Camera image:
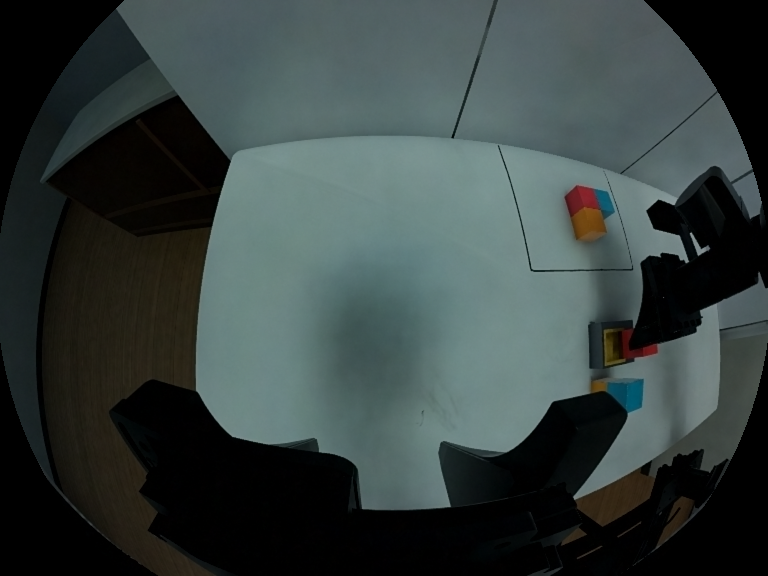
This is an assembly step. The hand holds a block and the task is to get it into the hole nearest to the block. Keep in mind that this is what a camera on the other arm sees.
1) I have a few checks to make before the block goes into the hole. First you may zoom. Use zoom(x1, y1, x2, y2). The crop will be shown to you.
zoom(580, 280, 680, 380)
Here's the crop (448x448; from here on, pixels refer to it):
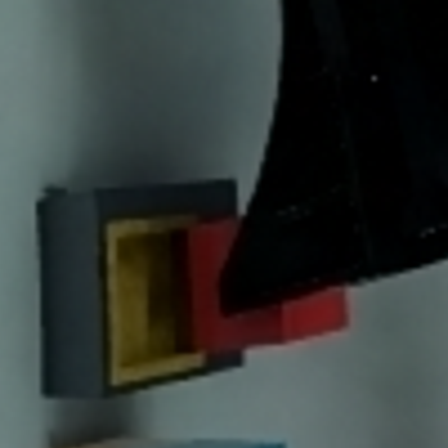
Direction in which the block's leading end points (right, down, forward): [0.02, 0.26, 0.96]
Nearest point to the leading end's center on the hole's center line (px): (189, 294)
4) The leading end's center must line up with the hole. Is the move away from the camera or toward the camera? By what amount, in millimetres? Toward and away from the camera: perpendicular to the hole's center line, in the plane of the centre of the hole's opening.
Can't tell exactly from this view: somewhere between 24.0 mm toward and 13.0 mm toward. I'd look again from closer, or from another side.
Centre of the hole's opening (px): (157, 296)
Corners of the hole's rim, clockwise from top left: (115, 236), (191, 228), (195, 353), (119, 369)
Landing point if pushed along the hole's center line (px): (194, 287)
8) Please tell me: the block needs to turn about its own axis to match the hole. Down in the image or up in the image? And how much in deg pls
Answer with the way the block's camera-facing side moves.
0 deg
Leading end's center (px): (226, 284)
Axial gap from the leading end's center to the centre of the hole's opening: 15.2 mm
